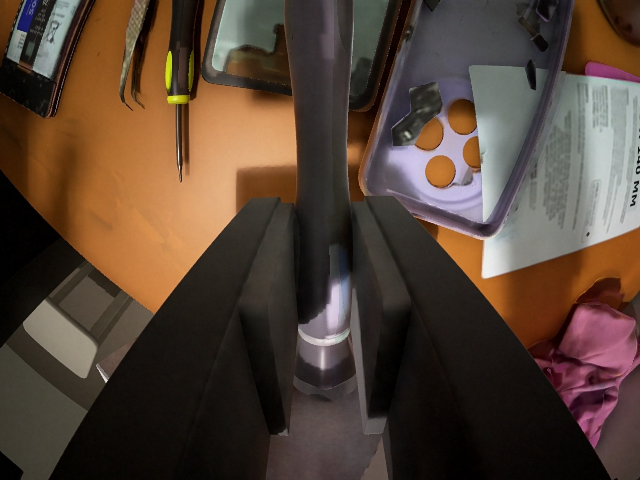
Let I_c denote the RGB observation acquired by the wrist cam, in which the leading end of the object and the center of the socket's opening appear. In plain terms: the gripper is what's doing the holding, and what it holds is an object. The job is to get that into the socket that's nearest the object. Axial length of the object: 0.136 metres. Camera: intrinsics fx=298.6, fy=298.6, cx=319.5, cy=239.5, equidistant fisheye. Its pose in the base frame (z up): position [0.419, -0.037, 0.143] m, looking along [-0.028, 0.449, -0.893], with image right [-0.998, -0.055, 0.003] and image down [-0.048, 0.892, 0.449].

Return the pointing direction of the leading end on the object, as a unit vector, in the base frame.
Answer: [-0.07, 1.00, 0.04]
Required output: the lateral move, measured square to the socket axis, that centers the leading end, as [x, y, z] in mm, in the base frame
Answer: [-0.4, 0.0, -0.5]
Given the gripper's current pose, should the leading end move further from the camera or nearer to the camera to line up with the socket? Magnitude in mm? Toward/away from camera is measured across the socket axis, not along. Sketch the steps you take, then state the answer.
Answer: Leading end at (324, 367), socket at (324, 373)
Gap along the axis ≈ 3.5 mm
Pushed straight in, it lands at (323, 374)
Its miss has a component of 1.4 px nearer to the camera
Scale that way ≈ 2.67 px/mm
Offset = 1.4 / 2.67 = 0.5 mm
Answer: 0.5 mm further
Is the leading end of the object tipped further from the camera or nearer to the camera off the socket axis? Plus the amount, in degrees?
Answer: 1° nearer
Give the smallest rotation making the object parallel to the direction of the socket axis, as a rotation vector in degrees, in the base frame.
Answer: [-2, 0, -7]
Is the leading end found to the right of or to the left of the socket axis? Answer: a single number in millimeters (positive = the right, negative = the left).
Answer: -0.4
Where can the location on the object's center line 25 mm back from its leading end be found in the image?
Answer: (323, 294)
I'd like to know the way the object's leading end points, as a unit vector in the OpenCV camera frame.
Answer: [0.02, 0.91, 0.41]
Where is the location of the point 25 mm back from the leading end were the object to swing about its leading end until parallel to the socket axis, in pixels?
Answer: (337, 297)
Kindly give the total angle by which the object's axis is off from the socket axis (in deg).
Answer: 8
